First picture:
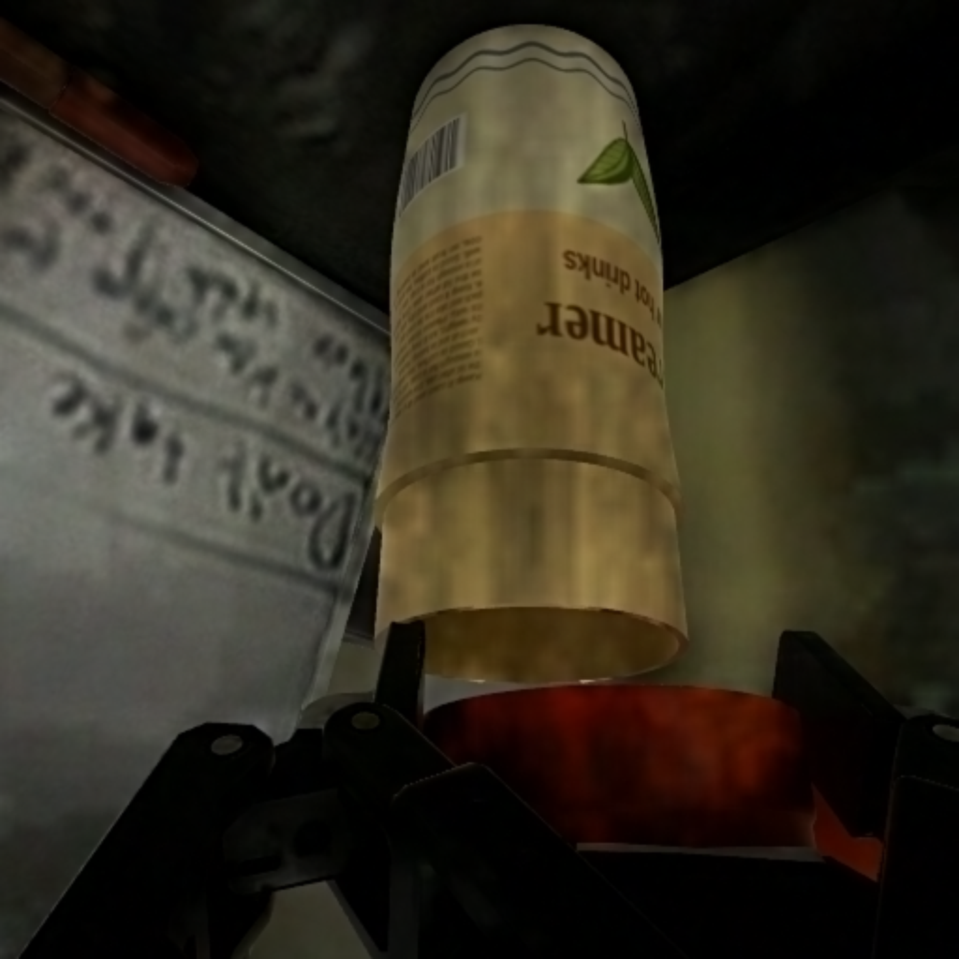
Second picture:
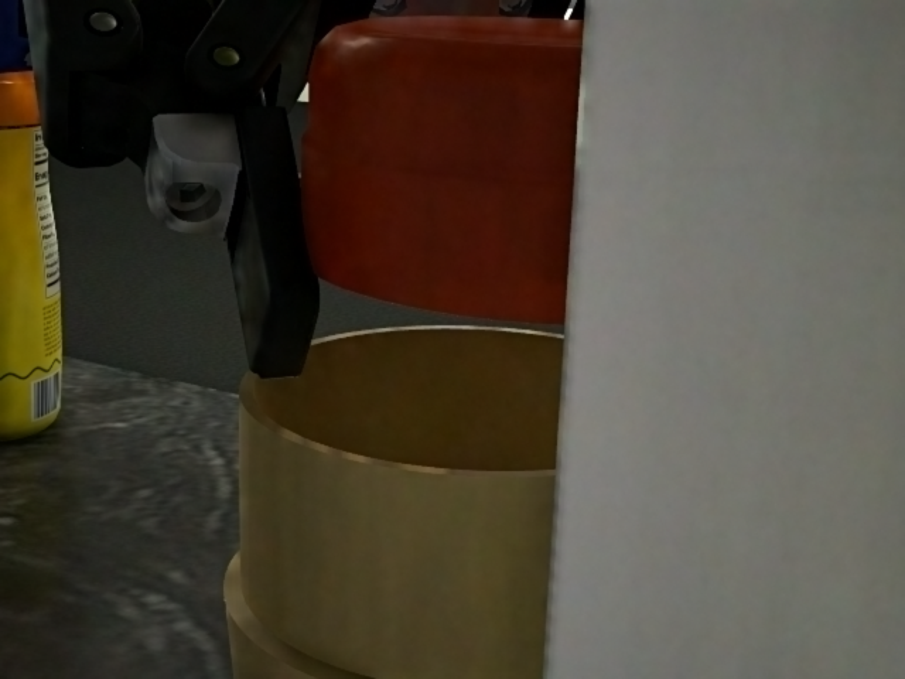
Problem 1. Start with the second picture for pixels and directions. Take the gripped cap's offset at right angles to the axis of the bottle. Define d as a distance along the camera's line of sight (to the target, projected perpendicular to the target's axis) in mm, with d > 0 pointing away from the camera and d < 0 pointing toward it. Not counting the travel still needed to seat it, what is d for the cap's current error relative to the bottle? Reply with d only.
13
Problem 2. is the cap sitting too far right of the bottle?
yes
